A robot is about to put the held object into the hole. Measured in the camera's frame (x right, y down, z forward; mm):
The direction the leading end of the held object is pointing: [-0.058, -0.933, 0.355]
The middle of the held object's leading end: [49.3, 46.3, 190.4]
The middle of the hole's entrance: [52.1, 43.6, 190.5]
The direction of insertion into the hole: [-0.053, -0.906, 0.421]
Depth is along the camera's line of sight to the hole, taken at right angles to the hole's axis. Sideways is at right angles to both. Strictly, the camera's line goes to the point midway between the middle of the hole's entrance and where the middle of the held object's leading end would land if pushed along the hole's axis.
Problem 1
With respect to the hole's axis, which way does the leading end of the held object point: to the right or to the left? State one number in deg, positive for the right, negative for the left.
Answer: 1
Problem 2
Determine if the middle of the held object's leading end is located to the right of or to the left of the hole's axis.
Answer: left
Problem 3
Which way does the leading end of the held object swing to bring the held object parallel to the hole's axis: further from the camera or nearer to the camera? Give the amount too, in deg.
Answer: further, 4 degrees
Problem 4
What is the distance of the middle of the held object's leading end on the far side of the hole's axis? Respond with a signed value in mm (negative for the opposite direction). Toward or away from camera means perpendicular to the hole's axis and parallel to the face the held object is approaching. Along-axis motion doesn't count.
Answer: 0.3
